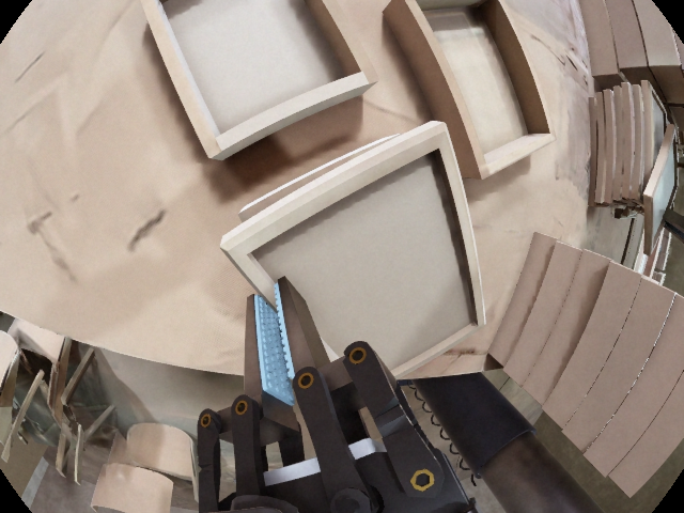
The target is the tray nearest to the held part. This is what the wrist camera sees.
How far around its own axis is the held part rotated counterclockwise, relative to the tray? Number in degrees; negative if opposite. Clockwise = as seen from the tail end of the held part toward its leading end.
4

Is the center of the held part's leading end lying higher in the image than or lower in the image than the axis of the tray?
higher

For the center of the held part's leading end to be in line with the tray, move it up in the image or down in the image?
down

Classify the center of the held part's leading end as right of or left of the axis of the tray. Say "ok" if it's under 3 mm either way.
ok

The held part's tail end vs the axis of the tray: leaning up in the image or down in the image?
down

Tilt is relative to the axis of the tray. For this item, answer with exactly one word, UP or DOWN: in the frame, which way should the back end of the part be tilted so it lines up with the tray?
UP

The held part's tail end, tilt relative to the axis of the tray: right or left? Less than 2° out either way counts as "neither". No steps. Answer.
neither
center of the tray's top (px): [373, 275]
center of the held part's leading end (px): [388, 289]
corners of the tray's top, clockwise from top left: [236, 213], [402, 132], [463, 316], [346, 384]
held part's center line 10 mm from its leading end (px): [394, 298]
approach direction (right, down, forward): [-0.23, -0.29, 0.93]
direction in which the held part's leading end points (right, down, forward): [-0.24, -0.49, 0.84]
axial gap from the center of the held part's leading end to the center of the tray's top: 31 mm
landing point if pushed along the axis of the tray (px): [373, 273]
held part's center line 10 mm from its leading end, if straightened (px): [394, 296]
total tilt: 12°
